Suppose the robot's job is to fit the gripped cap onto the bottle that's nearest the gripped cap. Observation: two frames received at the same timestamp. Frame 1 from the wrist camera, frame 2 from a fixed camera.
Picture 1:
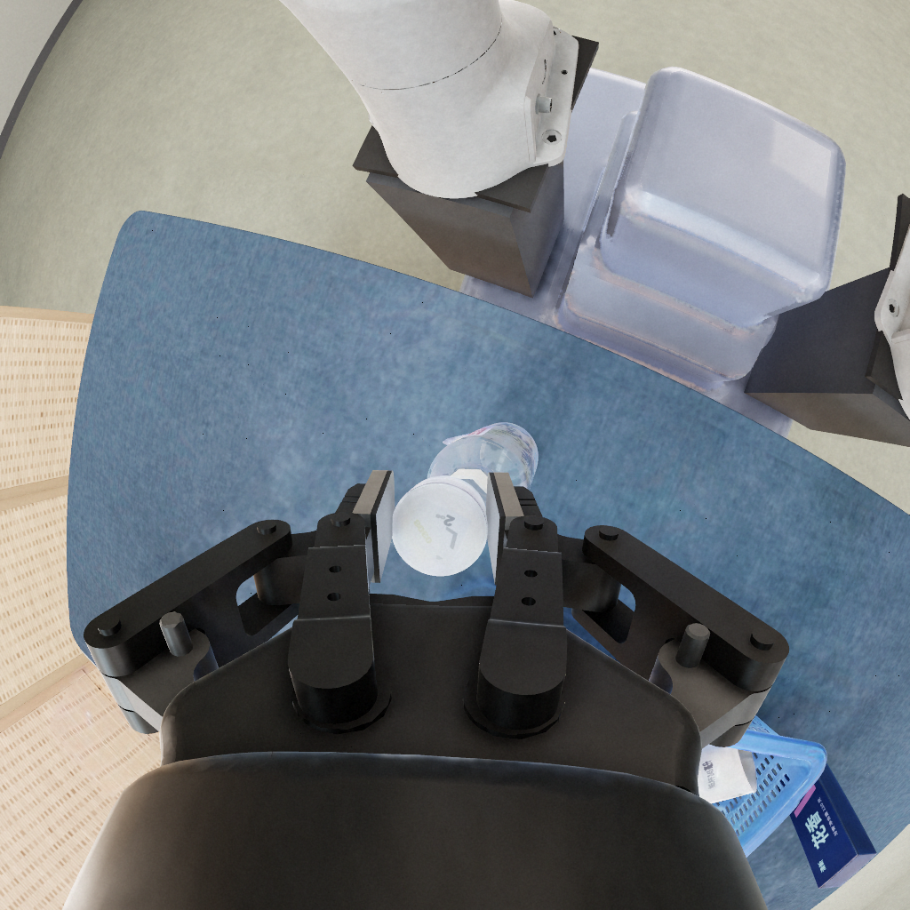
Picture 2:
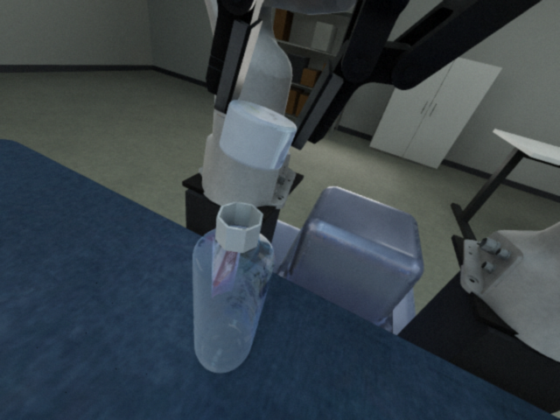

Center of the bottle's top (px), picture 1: (461, 503)
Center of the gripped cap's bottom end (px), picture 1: (444, 518)
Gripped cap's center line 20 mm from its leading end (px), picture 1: (438, 529)
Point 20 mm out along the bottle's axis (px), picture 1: (451, 514)
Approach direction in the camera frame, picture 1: [0.22, -0.13, 0.97]
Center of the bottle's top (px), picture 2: (240, 214)
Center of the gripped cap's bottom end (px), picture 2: (251, 155)
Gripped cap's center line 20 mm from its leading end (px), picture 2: (264, 116)
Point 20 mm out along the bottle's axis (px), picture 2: (244, 185)
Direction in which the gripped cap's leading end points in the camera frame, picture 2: [-0.36, 0.79, 0.50]
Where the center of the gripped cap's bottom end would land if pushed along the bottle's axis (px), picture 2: (242, 212)
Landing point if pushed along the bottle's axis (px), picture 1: (463, 497)
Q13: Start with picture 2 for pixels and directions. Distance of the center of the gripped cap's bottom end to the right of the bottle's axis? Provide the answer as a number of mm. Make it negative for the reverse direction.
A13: +1.1
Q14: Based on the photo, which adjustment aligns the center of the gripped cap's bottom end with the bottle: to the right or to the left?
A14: Left
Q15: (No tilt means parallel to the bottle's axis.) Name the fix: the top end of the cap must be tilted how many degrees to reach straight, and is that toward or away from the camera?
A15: 3 degrees toward the camera
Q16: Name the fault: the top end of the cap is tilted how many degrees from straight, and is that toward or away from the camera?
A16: 3 degrees away from the camera
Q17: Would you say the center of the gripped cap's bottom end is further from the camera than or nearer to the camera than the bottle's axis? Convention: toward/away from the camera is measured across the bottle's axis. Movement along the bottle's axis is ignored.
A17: Further
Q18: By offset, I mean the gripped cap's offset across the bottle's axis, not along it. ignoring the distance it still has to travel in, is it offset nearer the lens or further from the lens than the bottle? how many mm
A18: further from the lens, 2.6 mm
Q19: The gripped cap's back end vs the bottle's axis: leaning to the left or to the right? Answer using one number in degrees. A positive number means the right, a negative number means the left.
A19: +9
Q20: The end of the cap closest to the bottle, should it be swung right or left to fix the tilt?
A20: It should be swung right.
